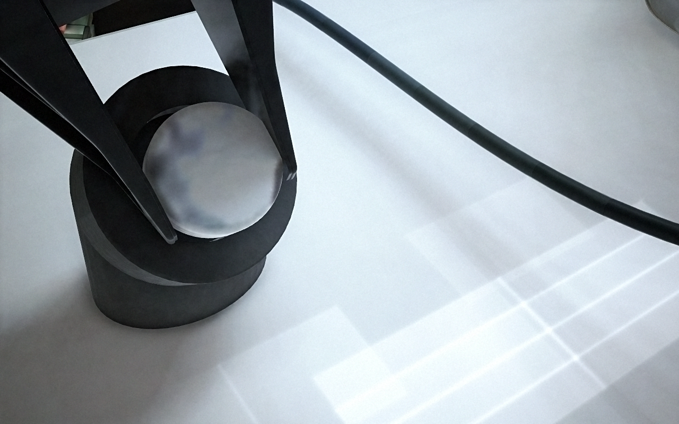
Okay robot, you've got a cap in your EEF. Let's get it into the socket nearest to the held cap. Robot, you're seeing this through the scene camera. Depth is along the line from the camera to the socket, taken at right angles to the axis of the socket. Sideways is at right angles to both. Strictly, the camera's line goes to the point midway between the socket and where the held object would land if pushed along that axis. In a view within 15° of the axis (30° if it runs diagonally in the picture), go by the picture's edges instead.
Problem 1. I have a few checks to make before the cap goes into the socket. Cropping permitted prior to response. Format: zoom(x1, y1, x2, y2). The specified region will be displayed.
zoom(80, 50, 360, 330)
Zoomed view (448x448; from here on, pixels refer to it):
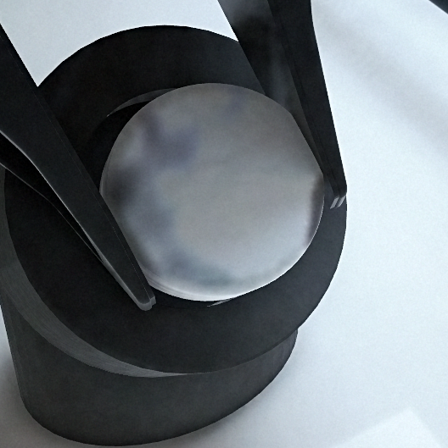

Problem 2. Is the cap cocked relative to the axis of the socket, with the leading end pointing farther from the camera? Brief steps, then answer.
If it were straight, the cap would be seen about 21° from end-on
It's seen about 10° from end-on
Its rear end leans 21 - 10 = 11° closer to the camera, so its leading end points farther from the camera
=> Yes

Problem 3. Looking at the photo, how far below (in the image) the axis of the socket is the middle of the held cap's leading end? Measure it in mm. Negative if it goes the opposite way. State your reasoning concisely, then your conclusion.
Leading end at (205, 199), socket at (188, 196)
Gap along the axis ≈ 8.8 mm
Pushed straight in, it lands at (192, 206)
Its miss has a component of 10.1 px down in the image
Scale that way ≈ 4.82 px/mm
Offset = 10.1 / 4.82 = 2.1 mm
=> 2.1

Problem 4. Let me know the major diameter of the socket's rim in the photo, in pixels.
225

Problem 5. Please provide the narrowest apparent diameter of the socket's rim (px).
213

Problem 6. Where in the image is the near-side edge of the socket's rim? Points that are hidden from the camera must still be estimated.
(87, 246)

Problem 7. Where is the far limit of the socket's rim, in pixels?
(280, 151)

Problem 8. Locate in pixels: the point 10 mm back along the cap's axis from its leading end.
(212, 193)

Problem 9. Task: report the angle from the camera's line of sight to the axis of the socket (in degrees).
20

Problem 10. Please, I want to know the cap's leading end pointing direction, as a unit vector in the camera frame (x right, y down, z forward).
[-0.29, 0.07, 0.95]

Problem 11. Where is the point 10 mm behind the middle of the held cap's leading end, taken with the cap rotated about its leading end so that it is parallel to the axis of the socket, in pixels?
(222, 191)

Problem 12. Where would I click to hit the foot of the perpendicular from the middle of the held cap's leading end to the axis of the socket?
(201, 189)
